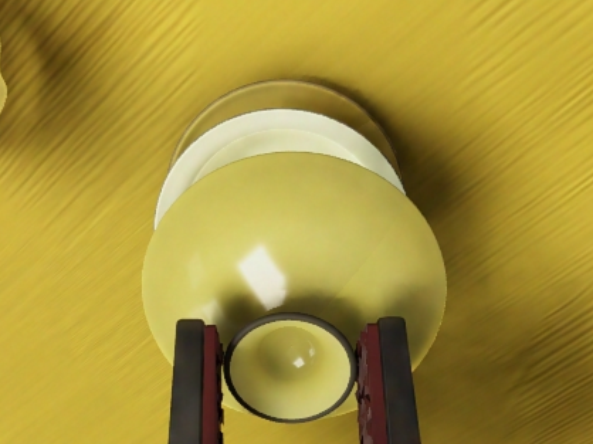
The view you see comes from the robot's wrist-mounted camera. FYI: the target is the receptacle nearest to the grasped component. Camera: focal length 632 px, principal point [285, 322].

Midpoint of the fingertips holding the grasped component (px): [289, 336]
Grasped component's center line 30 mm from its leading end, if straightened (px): [288, 362]
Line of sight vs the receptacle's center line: 20.4°

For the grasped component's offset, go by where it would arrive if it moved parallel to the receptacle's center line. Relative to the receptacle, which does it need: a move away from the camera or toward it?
away

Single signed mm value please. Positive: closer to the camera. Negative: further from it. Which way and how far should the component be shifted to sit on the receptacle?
-10
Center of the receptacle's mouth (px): [282, 242]

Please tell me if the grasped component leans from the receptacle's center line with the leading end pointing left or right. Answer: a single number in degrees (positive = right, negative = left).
-0.7
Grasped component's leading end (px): [293, 299]
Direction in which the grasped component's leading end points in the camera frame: [0.03, -0.51, 0.86]

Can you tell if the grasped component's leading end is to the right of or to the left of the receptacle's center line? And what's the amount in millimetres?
Right, 5 mm

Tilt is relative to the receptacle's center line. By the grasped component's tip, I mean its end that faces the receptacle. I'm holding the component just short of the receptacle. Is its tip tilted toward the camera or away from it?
Toward the camera.

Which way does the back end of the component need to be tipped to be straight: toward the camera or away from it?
The back end needs to be tipped toward the camera.
